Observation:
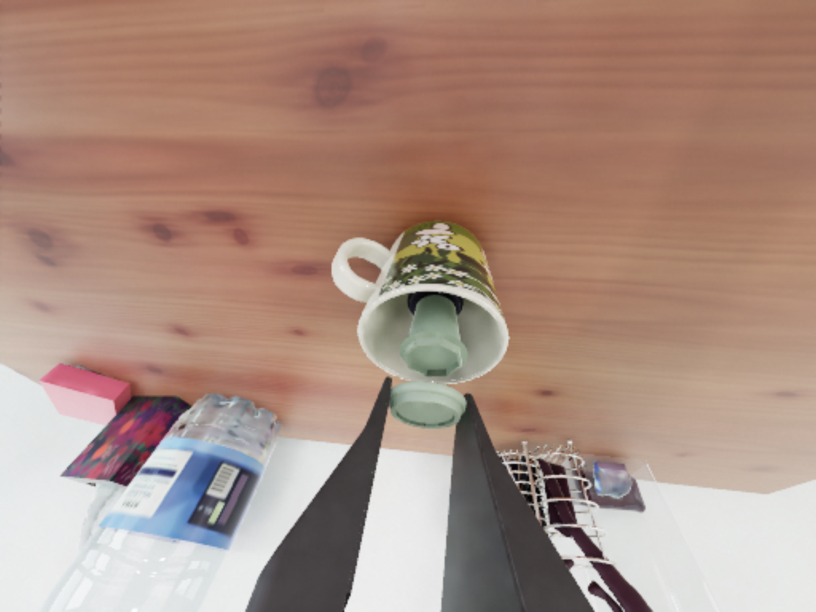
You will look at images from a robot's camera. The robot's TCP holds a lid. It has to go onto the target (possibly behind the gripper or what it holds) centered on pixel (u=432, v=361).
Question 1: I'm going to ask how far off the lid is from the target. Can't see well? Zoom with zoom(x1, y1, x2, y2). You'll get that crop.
zoom(350, 290, 510, 450)
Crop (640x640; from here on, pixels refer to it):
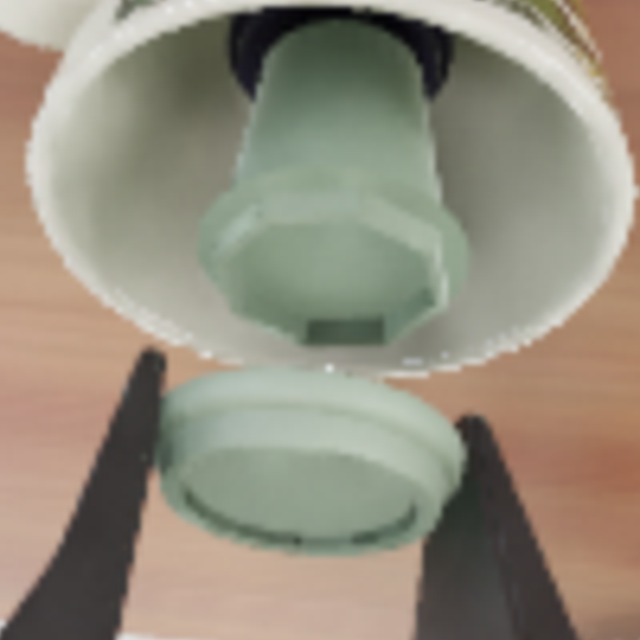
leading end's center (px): (302, 443)
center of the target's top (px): (328, 285)
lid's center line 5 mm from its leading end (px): (299, 486)
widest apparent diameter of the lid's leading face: 318 px
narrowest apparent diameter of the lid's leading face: 138 px
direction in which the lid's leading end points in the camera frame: [0.11, -0.73, 0.68]
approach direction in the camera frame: [0.11, -0.68, 0.73]
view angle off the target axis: 54°
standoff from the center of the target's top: 21.5 mm
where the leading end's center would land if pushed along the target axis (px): (313, 287)
